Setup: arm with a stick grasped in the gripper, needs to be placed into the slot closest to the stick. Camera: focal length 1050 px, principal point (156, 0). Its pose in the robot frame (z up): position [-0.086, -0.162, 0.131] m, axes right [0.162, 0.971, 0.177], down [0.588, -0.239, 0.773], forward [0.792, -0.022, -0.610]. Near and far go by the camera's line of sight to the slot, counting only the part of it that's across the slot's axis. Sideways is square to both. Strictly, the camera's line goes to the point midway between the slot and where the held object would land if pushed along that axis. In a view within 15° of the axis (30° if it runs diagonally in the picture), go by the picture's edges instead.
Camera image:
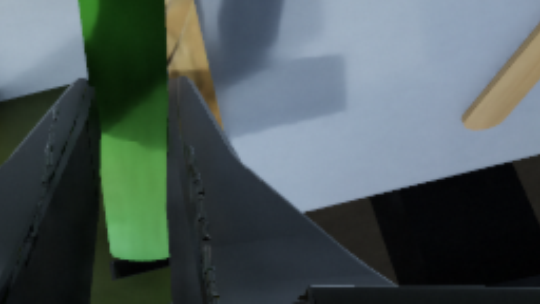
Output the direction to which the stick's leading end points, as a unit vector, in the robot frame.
[0.99, -0.13, -0.10]
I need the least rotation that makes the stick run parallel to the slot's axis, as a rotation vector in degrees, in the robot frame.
[0, -6, 8]
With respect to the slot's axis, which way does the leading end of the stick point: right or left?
Left
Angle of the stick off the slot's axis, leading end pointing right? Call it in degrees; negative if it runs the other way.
-6.3
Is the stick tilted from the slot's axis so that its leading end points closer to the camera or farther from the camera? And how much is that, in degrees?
7.0° farther
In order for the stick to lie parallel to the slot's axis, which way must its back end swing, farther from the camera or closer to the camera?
Farther
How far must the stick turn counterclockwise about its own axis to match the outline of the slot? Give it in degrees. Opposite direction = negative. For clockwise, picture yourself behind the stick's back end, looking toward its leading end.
11.2
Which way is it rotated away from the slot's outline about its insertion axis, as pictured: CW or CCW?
CW
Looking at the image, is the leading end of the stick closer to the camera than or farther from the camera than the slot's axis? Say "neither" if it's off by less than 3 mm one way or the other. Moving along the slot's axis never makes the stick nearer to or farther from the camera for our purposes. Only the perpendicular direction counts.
neither
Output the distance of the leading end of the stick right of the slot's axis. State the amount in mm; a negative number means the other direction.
-0.6
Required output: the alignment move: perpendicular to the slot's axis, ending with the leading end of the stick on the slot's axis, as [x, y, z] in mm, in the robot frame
[0.0, 0.5, -0.3]
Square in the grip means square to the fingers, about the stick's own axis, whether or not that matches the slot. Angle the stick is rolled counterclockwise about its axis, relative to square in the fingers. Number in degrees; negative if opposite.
0.3
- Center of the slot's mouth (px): (148, 261)
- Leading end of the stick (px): (142, 256)
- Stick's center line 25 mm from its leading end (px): (139, 207)
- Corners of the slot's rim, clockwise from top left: (112, 261), (180, 245), (184, 262), (115, 279)
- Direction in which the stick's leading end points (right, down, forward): [0.01, 0.54, 0.84]
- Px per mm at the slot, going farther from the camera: 4.8
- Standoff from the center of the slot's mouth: 3.8 mm
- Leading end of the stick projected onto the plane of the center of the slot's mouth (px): (146, 263)
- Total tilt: 9.5°
